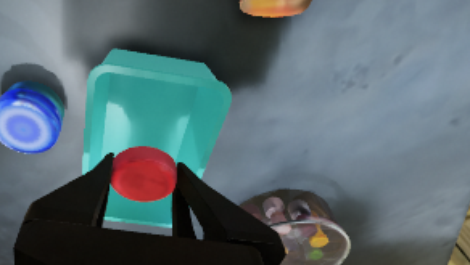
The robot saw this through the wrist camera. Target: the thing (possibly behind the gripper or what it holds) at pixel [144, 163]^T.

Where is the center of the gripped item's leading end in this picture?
[143, 168]

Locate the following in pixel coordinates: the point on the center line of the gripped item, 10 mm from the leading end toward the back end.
[143, 183]

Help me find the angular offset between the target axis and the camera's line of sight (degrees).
41 degrees

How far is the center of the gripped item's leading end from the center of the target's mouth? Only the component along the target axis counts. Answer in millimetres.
5.5 mm

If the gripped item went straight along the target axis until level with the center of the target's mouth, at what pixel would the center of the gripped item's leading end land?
[144, 162]

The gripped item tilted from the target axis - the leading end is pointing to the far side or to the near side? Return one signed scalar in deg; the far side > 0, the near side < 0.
-6

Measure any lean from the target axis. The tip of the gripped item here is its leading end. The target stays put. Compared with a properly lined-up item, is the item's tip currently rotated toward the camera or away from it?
The tip is rotated 6° toward the camera.
